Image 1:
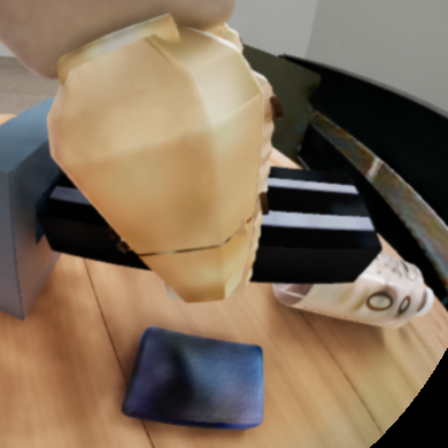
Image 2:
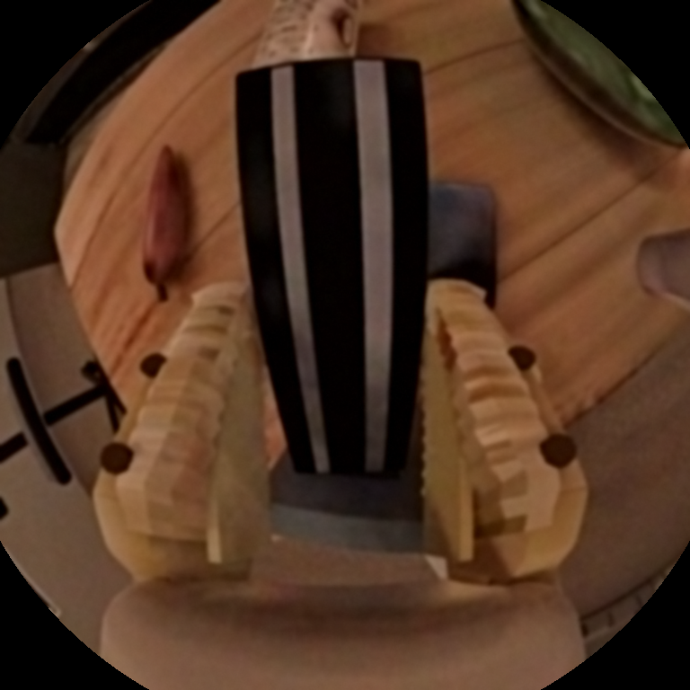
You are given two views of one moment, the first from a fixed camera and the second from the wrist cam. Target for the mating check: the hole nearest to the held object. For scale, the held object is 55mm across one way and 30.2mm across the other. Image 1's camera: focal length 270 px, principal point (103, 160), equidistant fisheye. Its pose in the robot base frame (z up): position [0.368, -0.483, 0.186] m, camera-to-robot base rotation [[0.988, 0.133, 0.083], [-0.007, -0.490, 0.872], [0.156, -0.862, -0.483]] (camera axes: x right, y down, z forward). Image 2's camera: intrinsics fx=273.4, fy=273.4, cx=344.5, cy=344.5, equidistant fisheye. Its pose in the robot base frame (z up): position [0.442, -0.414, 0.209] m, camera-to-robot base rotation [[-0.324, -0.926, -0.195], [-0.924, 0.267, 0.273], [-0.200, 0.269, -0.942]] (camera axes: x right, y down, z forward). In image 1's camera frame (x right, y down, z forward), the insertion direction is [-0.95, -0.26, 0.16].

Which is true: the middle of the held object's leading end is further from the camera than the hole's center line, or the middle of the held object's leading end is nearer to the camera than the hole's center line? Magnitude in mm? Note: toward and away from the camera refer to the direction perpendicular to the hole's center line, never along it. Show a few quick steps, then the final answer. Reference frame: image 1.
Image 1: leading end at (64, 196), hole at (58, 194)
Image 2: leading end at (349, 451), hole at (349, 457)
Let g be the gap along the axis, d the offset away from image 1's camera, and s the offset downward in image 1
s ≈ 0.0 mm
In image 1 it looks 3.5 mm out along the axis: 0.96 g + 0.28 d = 3.5
In image 2 it looks 0.0 mm across the axis (right is positive): -0.62 d + 0.79 s = 0.0
Solving: g = 3.6 mm, d = 0.0 mm
Answer: 0.0 mm

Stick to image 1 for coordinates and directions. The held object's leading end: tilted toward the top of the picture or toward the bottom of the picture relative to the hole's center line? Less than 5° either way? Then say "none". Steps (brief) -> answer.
Leading end at (64, 196)
50 mm back along its center line: (154, 209)
If it were straight, that would be at (152, 223)
The difference has a component of 13.2 px toward the top of the picture
At about 1.92 px/mm, that's 13.2 / 1.92 = 6.9 mm
Its tail end leans asin(6.9 / 50) = 8° that way, so its leading end points toward the bottom of the picture
Answer: down

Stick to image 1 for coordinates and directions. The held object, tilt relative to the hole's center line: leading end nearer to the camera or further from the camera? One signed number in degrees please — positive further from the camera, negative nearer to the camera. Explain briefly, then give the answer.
If it were straight, the held object would be seen about 75° from end-on
It's seen about 65° from end-on
Its tail end leans 75 - 65 = 10° nearer to the camera, so its leading end points further from the camera
Answer: +10

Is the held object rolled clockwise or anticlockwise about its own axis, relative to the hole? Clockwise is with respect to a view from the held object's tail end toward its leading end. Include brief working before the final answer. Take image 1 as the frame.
Across its leading end, its midline runs from (42, 234) to (82, 167)
Matched to the hole, that would run from (40, 226) to (83, 173)
So it's rolled about 11° anticlockwise
Answer: anticlockwise
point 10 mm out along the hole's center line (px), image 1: (75, 200)
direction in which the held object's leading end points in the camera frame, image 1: [-0.95, -0.09, 0.31]
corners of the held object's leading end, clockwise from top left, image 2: (301, 432), (397, 429), (405, 471), (295, 474)
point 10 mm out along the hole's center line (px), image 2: (349, 442)
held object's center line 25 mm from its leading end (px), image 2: (347, 418)
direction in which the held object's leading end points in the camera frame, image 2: [0.05, 0.88, 0.47]
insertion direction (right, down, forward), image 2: [0.05, 0.96, 0.26]
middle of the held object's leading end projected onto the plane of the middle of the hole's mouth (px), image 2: (349, 457)
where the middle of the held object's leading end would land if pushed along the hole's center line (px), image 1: (58, 194)

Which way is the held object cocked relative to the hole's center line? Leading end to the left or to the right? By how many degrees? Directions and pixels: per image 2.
0°
